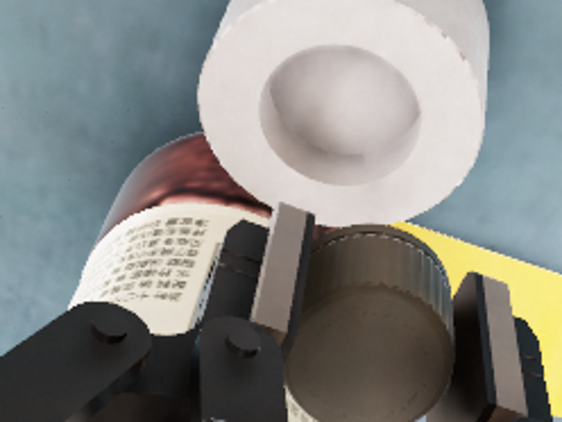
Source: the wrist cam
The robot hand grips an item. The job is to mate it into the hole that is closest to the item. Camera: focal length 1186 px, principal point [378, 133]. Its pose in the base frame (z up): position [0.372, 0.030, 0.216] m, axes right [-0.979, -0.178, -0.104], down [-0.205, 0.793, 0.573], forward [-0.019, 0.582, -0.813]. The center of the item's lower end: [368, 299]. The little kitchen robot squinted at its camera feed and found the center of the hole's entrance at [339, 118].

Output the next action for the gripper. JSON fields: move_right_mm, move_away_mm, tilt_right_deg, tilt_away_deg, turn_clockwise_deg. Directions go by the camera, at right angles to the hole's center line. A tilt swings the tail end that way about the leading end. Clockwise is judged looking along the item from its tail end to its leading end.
{"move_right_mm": -11.6, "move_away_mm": -15.4, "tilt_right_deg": -4, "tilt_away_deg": 11, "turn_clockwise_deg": 0}
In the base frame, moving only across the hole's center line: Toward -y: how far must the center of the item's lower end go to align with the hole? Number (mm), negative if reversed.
15
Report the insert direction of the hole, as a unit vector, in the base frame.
[0.00, 0.00, -1.00]
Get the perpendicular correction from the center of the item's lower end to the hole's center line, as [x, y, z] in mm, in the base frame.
[11.9, -15.2, 0.0]
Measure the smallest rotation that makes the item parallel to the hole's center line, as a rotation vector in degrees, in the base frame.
[-11, 3, 0]
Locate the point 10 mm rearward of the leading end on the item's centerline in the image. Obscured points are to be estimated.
[367, 331]
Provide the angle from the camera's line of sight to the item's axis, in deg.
33
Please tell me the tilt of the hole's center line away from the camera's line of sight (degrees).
35
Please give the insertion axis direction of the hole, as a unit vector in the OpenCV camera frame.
[0.10, -0.57, 0.81]
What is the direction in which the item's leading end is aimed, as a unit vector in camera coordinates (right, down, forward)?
[0.01, -0.42, 0.91]
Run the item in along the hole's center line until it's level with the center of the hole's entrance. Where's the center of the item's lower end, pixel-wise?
[386, 191]
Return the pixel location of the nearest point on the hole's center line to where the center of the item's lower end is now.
[315, 221]
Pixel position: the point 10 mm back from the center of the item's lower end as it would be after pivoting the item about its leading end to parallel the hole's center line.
[362, 339]
